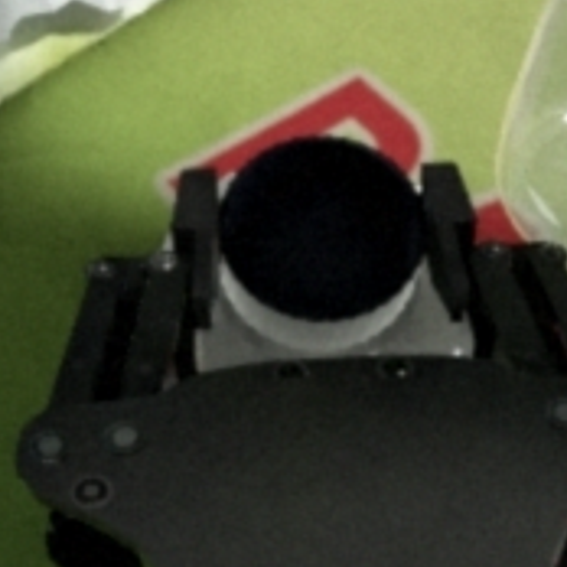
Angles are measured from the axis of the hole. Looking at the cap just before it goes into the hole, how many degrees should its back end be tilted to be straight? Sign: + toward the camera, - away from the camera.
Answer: -10°

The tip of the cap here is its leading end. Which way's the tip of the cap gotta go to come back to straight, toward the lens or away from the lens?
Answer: Toward

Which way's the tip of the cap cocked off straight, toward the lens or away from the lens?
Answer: Away
